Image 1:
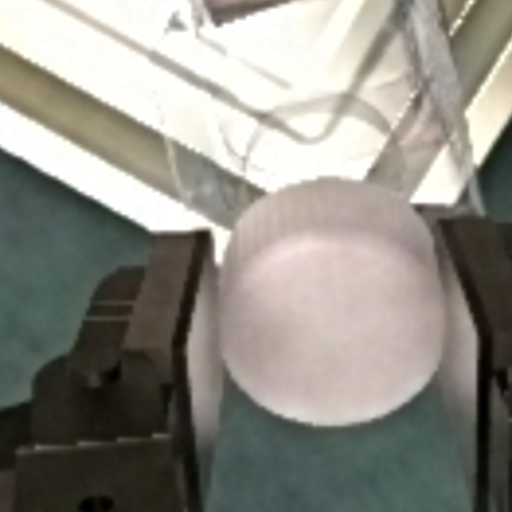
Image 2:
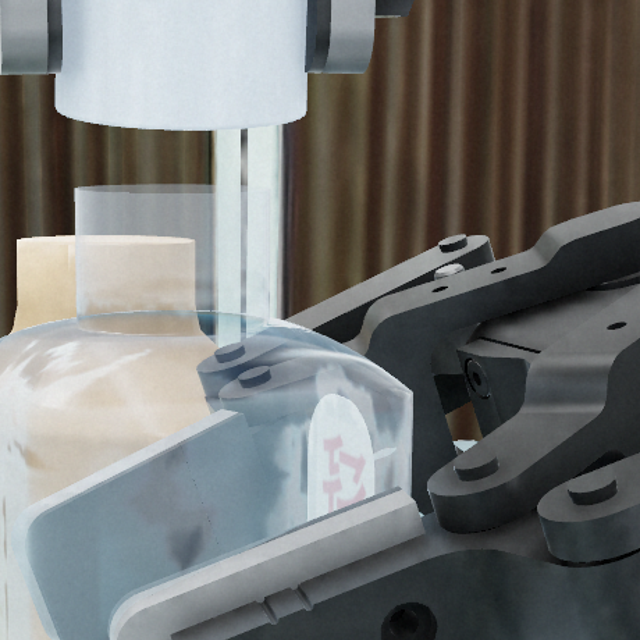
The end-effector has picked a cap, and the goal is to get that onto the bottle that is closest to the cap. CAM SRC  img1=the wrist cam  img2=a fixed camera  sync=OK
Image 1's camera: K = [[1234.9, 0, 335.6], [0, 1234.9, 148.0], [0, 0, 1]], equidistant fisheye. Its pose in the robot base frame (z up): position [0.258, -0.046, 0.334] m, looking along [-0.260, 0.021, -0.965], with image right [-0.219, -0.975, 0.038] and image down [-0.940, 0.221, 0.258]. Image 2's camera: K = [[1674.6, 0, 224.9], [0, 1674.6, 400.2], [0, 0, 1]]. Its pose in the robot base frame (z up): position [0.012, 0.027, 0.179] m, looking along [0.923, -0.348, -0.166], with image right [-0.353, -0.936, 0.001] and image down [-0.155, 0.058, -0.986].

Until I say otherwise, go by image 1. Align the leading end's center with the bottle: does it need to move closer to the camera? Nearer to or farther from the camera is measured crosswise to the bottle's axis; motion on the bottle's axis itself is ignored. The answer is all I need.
yes

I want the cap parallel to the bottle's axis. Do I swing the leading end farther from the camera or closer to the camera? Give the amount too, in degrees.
farther, 8.6°
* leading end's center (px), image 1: [329, 273]
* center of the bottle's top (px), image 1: [322, 162]
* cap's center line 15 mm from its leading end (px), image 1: [333, 333]
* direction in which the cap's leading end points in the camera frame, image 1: [-0.04, -0.40, 0.92]
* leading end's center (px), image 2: [181, 111]
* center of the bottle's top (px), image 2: [172, 321]
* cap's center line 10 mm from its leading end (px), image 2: [182, 24]
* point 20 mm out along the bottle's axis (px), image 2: [171, 159]
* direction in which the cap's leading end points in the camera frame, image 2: [-0.02, 0.95, 0.31]
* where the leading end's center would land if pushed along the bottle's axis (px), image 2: [181, 329]
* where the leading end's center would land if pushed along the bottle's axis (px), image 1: [324, 214]
